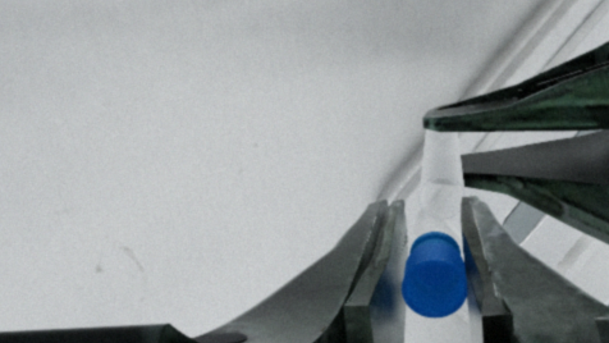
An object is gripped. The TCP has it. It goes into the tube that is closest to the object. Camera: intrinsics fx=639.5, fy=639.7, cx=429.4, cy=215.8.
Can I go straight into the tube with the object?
Not yet. Move the object 2 mm to the right and 2 mm toward the viewer. Then guide it straight in.
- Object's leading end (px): x=435, y=251
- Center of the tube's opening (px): x=442, y=198
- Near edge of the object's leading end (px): x=435, y=228
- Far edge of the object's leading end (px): x=435, y=274
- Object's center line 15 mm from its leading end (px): x=434, y=285
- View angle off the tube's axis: 20°
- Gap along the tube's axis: 29 mm
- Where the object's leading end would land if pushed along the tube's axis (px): x=435, y=205
